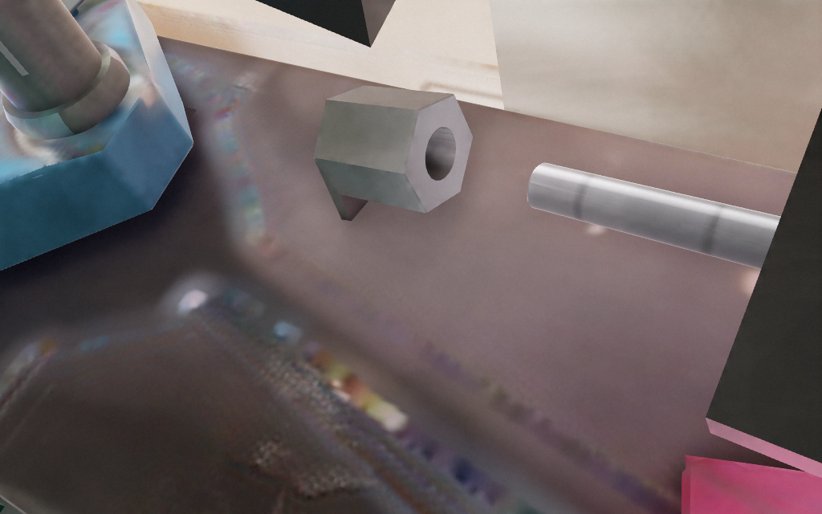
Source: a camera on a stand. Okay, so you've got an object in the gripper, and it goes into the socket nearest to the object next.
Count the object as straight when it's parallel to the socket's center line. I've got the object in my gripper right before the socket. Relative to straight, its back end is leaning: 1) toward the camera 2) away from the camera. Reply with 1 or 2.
2
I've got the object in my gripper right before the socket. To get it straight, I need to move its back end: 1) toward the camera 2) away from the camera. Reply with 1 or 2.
1
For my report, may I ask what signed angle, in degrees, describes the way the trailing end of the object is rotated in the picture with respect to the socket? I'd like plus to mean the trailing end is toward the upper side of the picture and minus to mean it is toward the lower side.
-4°
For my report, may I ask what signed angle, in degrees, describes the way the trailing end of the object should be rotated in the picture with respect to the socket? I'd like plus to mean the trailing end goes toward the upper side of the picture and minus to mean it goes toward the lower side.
+4°
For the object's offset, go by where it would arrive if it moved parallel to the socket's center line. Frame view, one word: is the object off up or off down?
down
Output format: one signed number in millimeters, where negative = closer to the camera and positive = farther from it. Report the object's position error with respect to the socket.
-2.2
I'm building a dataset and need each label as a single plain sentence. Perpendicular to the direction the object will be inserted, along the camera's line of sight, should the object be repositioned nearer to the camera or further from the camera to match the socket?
It should be repositioned further from the camera.
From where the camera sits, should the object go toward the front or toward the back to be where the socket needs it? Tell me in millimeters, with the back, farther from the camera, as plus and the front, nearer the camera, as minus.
+2.2 mm
